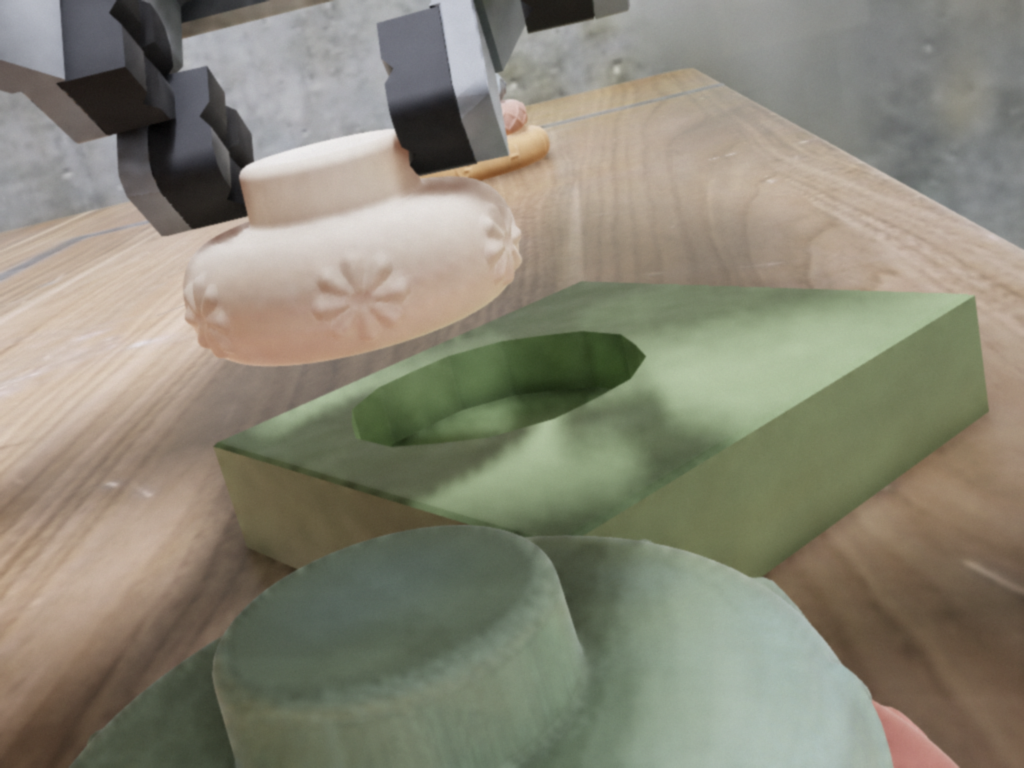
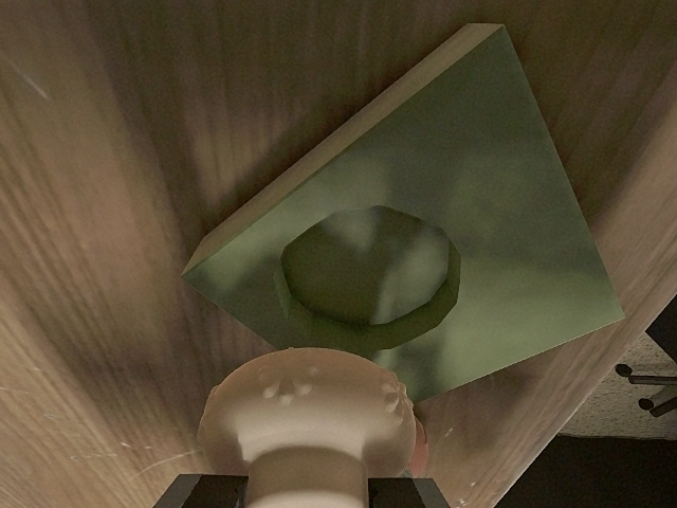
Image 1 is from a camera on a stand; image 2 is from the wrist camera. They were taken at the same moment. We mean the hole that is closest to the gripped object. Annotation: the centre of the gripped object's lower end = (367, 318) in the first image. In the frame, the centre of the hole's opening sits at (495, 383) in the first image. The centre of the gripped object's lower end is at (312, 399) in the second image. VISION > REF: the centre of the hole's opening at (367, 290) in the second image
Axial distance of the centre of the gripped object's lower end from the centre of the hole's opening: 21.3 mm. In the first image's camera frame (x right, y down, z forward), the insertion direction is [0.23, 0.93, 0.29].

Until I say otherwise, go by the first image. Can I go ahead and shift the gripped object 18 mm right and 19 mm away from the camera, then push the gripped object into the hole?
Yes. It's already straight, so go ahead.
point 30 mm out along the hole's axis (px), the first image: (453, 220)
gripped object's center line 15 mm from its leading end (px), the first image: (342, 226)
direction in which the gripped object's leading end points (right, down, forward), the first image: [0.22, 0.93, 0.31]
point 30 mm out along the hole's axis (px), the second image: (379, 381)
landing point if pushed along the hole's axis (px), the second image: (316, 338)
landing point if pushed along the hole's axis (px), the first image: (402, 443)
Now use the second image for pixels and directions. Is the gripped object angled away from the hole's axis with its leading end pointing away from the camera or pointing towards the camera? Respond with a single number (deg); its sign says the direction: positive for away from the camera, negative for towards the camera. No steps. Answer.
-0.7
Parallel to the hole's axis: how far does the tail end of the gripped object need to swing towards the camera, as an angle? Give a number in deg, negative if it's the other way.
0.7
